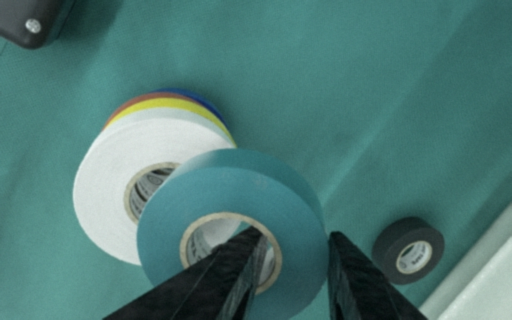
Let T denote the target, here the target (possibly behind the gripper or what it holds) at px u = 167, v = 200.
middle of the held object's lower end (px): (238, 228)
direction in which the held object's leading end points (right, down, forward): [0.11, -0.36, 0.93]
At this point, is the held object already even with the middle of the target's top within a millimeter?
no
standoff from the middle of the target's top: 24 mm
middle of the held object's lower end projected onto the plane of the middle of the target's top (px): (228, 199)
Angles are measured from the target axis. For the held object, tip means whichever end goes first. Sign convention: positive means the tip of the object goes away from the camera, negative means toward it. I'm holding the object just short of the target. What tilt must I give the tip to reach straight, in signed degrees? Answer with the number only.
-4
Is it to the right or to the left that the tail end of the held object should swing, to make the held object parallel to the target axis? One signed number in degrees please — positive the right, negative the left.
20
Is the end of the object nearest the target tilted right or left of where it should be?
right
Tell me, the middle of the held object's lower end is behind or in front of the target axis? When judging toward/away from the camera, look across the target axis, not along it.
behind
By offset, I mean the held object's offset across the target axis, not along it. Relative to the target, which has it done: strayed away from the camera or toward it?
away
